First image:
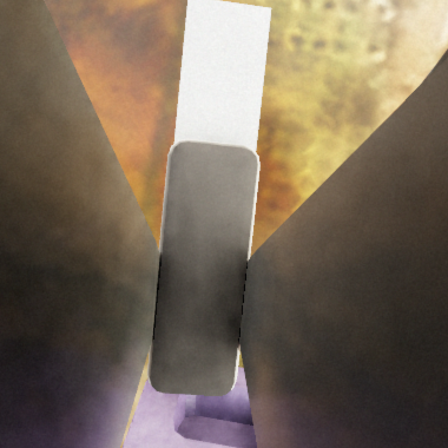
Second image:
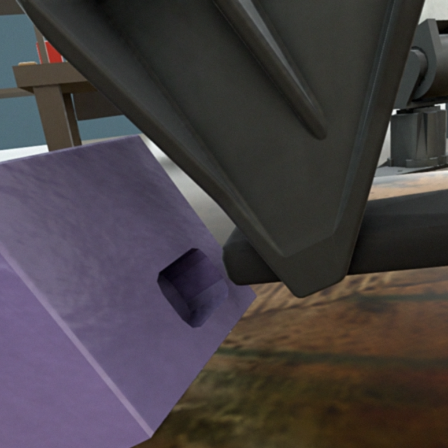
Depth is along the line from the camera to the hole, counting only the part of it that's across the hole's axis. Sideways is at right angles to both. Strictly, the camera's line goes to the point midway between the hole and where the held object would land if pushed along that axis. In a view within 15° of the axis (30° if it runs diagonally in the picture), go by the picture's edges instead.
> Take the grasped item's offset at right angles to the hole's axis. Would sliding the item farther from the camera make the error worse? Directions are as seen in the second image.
Yes

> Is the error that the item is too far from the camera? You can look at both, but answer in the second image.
Yes

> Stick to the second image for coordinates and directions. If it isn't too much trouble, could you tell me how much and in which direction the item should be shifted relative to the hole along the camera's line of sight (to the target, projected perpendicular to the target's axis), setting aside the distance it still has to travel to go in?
8.8 mm toward the camera

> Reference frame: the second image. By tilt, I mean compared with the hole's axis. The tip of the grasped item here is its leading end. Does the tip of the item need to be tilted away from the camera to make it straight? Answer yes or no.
yes

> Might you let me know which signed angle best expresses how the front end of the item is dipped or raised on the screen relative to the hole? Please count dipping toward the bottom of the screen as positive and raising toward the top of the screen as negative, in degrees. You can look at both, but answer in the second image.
-25°

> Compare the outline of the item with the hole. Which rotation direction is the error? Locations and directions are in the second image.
Counterclockwise

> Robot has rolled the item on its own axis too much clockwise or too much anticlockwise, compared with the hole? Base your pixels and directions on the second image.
anticlockwise

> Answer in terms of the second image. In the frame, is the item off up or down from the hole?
up

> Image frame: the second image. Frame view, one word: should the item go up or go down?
down

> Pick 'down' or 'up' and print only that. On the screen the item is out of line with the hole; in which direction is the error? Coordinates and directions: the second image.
up
